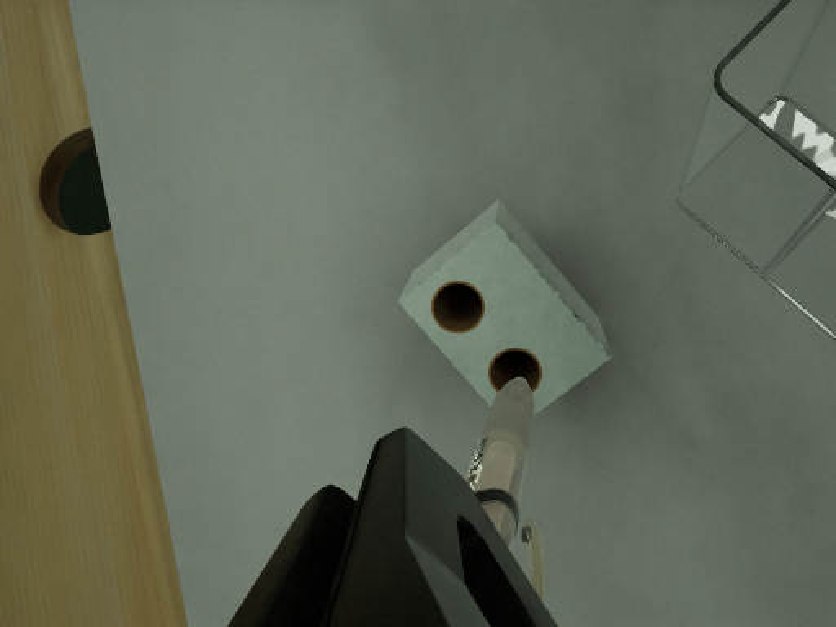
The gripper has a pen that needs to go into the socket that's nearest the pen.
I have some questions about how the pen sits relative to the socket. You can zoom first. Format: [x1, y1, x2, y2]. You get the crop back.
[420, 260, 600, 440]
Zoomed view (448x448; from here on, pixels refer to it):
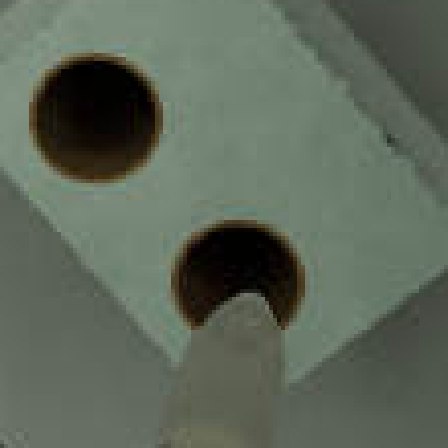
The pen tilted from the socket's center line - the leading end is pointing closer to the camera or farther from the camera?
Farther
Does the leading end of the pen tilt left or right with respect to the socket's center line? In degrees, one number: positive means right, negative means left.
3.9
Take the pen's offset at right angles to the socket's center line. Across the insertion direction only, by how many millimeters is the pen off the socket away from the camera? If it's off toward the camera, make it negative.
-7 mm
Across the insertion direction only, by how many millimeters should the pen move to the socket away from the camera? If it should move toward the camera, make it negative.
+7 mm
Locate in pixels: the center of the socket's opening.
(238, 283)
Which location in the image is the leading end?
(250, 307)
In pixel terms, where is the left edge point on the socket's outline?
(177, 283)
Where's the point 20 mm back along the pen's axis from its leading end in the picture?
(236, 360)
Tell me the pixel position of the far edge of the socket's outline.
(238, 340)
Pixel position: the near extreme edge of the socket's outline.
(237, 226)
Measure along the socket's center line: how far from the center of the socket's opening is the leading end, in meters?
0.029 m
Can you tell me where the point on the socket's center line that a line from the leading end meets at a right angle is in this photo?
(238, 370)
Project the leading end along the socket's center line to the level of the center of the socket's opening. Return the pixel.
(248, 227)
